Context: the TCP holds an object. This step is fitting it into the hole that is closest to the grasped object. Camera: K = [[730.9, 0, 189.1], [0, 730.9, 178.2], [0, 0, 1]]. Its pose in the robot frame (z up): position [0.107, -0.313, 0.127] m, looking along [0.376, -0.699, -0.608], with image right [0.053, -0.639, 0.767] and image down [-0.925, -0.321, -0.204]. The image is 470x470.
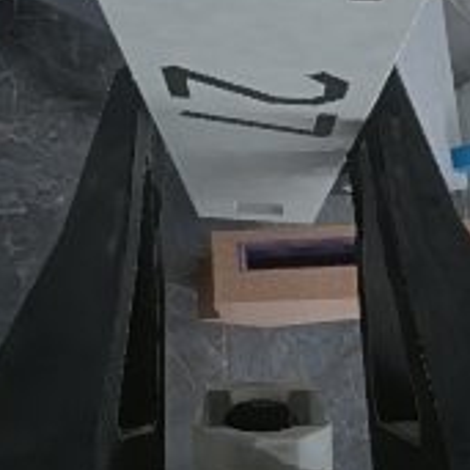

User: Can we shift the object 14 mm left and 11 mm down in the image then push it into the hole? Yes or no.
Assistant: No. That move goes the wrong way. Swing the object's tail end 4.6 degrees up in the image, pivoting on its leading end. Twist it 6.6 degrees counterclockwise, as seen from its tail end. Shift the object 14 mm right and 11 mm down in the image. Then slide it straight in.

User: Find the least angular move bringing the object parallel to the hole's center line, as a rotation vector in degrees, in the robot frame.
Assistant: [-1, 2, -4]

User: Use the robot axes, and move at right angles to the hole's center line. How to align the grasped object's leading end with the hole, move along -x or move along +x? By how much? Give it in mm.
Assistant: -x, 10 mm

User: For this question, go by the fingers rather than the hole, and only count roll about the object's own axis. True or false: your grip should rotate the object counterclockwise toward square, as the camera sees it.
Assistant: True

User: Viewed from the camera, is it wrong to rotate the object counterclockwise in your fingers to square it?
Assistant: No

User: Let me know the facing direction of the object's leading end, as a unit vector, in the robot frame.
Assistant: [0.18, -0.80, -0.57]
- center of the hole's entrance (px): (304, 253)
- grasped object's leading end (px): (256, 212)
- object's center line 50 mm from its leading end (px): (256, 176)
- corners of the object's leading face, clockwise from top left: (200, 200), (314, 207), (313, 224), (198, 216)
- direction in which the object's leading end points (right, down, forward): [0.09, 0.21, 0.97]
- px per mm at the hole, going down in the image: 3.2

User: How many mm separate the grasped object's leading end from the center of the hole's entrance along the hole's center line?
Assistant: Unclear from nearly end-on: probably 0 to 22 mm. A look from the side would help.
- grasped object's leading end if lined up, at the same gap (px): (305, 246)
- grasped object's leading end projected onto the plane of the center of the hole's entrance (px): (256, 220)
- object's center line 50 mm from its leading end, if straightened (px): (251, 159)
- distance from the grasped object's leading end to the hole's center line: 18 mm
